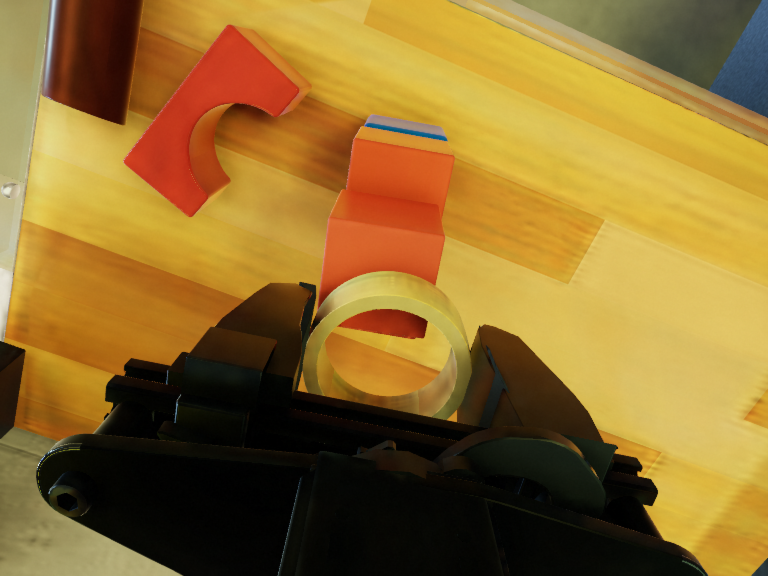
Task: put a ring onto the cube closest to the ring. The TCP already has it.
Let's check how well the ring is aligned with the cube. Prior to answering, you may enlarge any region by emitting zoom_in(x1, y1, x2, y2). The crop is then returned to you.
zoom_in(200, 30, 630, 460)
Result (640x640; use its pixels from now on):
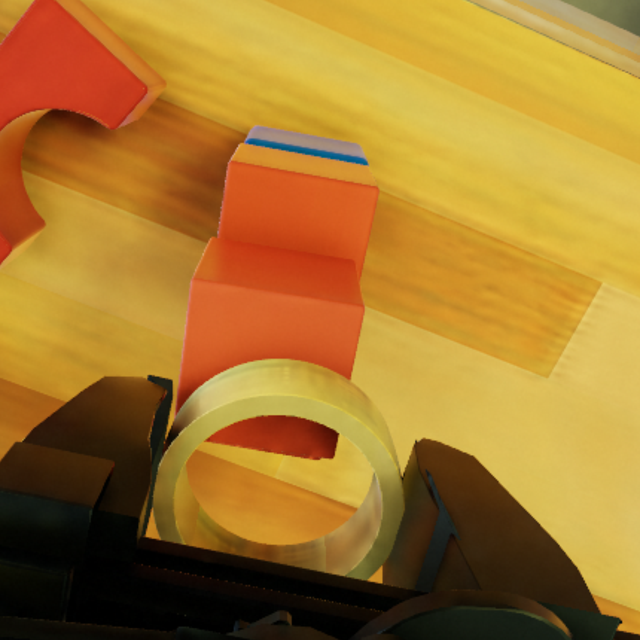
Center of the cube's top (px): [265, 374]
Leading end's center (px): [279, 465]
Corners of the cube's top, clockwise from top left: [190, 278], [367, 306], [334, 463], [170, 438]
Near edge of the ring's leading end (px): [287, 358]
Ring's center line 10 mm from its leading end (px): [278, 494]
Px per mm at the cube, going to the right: 5.9
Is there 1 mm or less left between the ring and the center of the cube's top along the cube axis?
Yes
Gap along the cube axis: 0.7 mm
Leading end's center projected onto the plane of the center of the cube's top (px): [279, 463]
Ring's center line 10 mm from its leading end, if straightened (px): [278, 493]
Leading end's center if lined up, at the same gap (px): [265, 376]
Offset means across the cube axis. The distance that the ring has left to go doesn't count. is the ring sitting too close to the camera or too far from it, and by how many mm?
too far from the camera, 16.8 mm
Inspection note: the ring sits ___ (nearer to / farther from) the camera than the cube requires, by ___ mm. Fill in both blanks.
Farther from, 16.8 mm
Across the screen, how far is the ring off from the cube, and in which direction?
3.5 mm to the right
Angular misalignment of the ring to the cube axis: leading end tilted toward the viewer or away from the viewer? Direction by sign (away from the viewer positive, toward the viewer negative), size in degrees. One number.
-1
